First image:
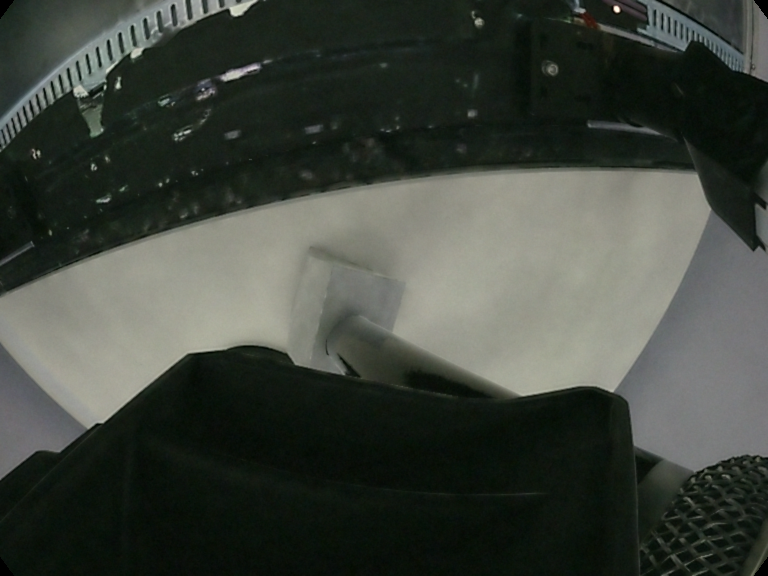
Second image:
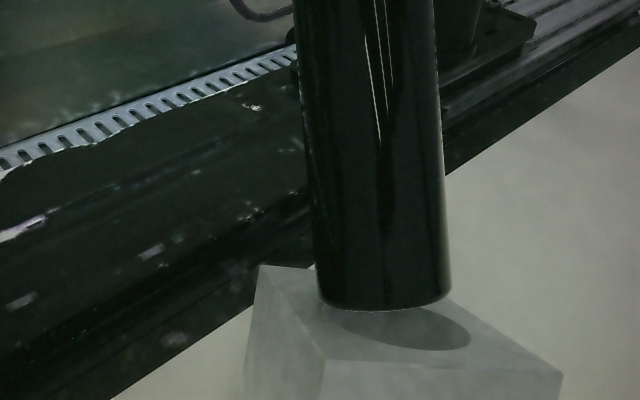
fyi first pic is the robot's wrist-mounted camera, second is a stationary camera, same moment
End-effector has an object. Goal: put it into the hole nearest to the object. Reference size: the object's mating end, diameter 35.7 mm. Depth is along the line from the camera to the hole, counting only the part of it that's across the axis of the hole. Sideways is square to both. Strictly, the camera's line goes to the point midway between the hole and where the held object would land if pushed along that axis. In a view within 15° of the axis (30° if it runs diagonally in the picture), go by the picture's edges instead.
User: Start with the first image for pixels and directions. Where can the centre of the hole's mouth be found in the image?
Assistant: (352, 342)

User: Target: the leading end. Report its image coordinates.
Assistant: (352, 342)

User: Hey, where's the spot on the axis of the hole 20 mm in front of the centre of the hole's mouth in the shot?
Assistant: (366, 354)

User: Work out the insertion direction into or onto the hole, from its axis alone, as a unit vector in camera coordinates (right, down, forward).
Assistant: [-0.53, -0.22, 0.82]

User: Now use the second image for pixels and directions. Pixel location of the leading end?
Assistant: (384, 295)

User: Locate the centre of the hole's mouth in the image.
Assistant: (395, 320)

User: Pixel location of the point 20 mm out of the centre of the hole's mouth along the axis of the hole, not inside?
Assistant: (409, 247)

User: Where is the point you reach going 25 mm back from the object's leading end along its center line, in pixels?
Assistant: (377, 202)

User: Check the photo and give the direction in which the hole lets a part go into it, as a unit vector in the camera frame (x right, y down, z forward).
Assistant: [-0.17, 0.98, 0.11]

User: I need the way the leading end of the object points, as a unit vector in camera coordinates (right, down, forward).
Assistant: [0.08, 0.99, 0.07]

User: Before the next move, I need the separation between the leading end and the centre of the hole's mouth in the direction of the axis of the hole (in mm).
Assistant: 5.8

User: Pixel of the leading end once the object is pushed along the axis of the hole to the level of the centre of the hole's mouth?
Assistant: (380, 316)

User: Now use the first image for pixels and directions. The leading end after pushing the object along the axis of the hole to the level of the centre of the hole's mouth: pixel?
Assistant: (348, 339)

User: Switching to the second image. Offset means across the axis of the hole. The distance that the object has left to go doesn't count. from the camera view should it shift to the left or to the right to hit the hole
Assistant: to the right
